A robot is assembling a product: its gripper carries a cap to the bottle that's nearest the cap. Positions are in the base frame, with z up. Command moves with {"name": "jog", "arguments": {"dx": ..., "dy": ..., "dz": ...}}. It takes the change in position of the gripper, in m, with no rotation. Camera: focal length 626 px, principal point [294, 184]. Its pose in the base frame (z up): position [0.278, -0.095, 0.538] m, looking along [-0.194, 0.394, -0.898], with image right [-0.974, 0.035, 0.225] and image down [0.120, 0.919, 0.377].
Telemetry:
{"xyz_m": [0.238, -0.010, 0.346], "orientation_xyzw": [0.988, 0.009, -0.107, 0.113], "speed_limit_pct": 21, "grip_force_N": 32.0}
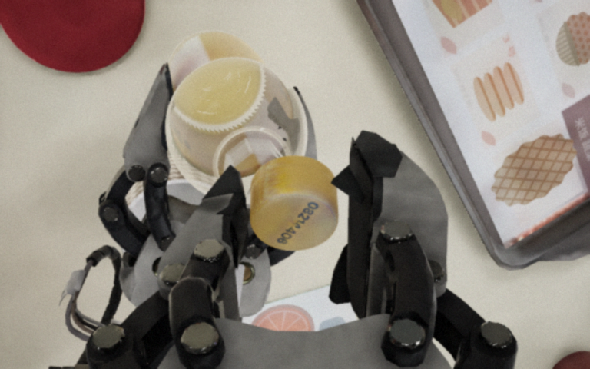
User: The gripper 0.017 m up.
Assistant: {"name": "jog", "arguments": {"dx": 0.000, "dy": 0.000, "dz": 0.017}}
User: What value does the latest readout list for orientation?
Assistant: [0.988, 0.009, -0.107, 0.113]
